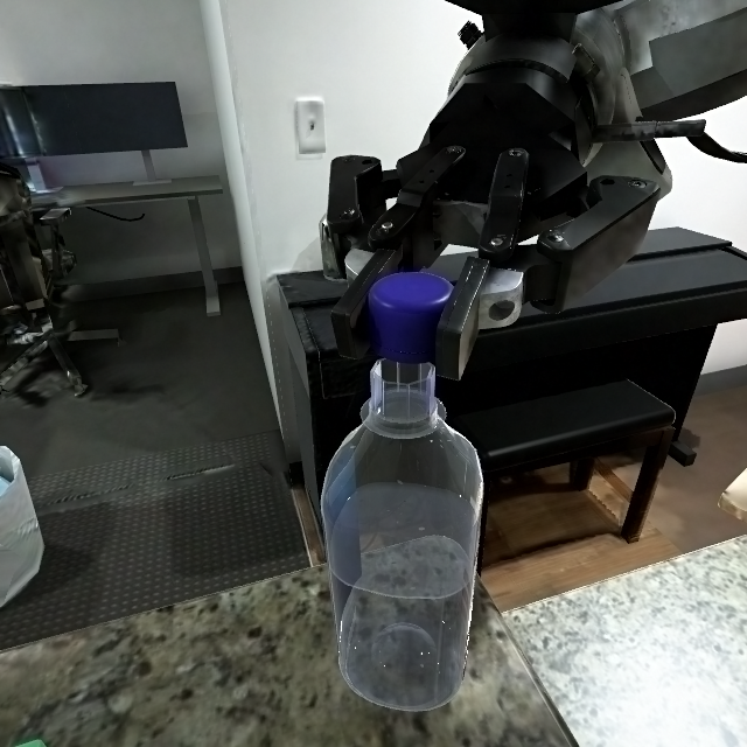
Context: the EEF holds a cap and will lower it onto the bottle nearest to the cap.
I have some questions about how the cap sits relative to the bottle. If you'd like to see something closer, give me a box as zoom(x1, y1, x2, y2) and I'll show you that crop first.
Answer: zoom(320, 240, 510, 430)
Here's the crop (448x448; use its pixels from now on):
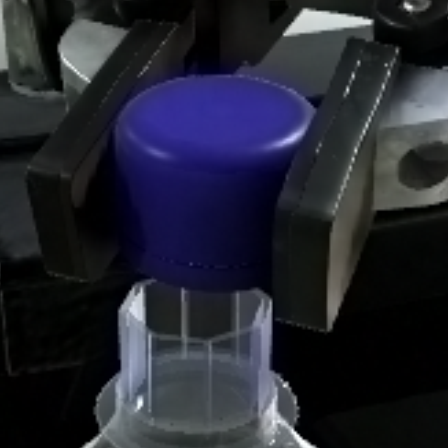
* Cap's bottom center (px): x=215, y=238
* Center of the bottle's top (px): x=196, y=304
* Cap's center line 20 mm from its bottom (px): x=219, y=113
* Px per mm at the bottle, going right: 6.5
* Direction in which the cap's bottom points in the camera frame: [0.02, 0.82, 0.58]
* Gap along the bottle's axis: 12.7 mm
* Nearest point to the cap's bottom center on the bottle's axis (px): x=196, y=230
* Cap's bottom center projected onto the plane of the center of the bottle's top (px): x=215, y=312
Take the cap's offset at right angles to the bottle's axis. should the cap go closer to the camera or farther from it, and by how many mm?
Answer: farther from the camera, 2.7 mm
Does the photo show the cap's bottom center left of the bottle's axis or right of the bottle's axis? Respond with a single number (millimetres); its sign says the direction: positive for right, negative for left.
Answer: 2.9
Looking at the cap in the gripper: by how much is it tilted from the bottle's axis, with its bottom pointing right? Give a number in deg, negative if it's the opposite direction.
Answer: -1
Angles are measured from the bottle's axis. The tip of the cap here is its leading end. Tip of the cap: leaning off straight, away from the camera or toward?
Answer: Away
